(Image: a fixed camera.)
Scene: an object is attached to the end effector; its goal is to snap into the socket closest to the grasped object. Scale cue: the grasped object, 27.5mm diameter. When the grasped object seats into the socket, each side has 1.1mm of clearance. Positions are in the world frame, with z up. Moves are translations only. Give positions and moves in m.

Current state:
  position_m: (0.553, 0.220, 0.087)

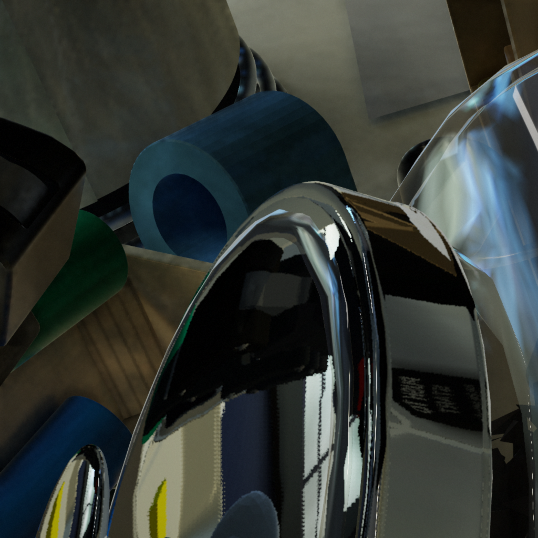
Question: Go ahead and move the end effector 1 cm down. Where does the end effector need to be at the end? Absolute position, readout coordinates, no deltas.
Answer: (0.553, 0.220, 0.077)
